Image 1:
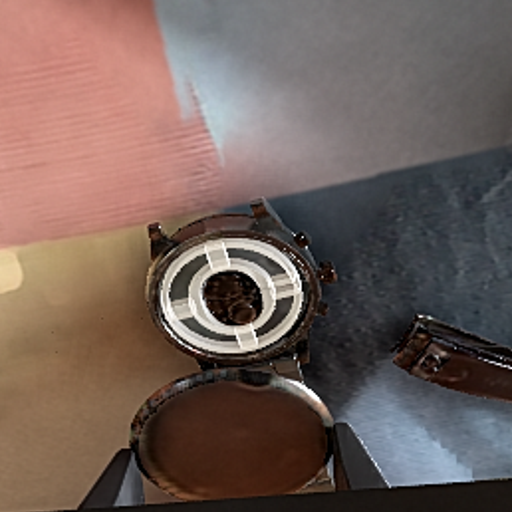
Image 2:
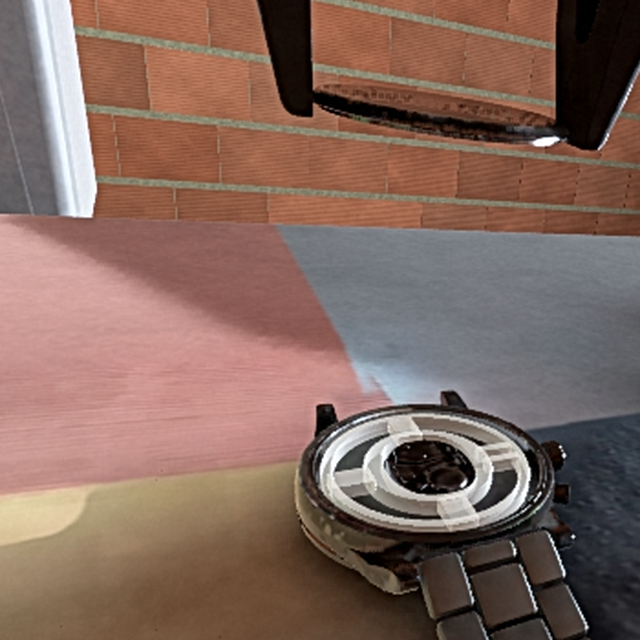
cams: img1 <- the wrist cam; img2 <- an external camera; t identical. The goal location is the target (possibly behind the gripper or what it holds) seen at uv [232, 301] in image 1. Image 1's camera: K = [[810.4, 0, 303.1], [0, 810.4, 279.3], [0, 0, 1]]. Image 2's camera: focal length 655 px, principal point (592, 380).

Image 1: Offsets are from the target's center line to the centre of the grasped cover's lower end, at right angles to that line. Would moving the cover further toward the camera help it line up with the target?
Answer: No
